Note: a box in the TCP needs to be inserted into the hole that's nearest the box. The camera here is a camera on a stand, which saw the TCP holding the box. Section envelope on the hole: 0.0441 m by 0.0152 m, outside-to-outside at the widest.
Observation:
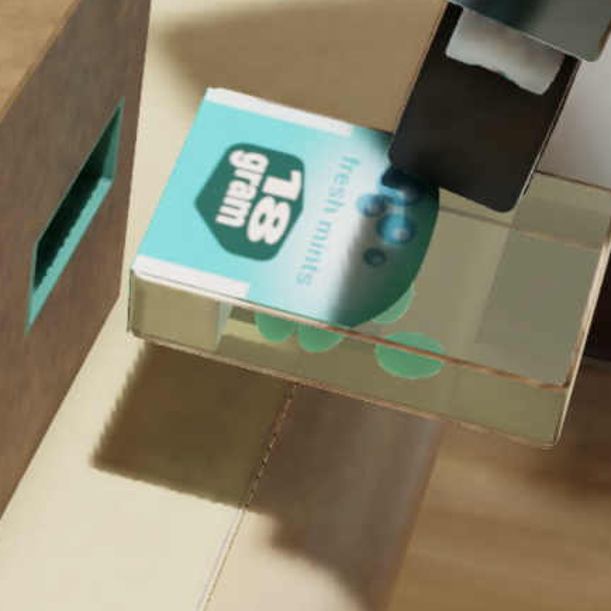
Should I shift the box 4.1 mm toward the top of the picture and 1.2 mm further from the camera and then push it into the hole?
Not yet. That move goes the wrong way. Twist the box 14.4° clockwise, as seen from its rear end. Move the box 4.1 mm toward the bottom of the picture and 1.2 mm further from the camera. Then push it straight in.
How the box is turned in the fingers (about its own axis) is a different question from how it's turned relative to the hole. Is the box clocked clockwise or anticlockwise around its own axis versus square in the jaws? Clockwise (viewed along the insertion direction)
anticlockwise
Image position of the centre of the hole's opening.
(76, 212)
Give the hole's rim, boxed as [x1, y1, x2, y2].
[29, 104, 120, 326]
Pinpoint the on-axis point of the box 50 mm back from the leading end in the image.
(475, 285)
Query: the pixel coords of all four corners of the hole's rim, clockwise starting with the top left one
(120, 104), (112, 182), (29, 326), (36, 245)
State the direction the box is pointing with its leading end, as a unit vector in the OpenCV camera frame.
[-0.96, -0.25, 0.13]
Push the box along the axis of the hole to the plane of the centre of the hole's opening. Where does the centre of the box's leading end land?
(80, 187)
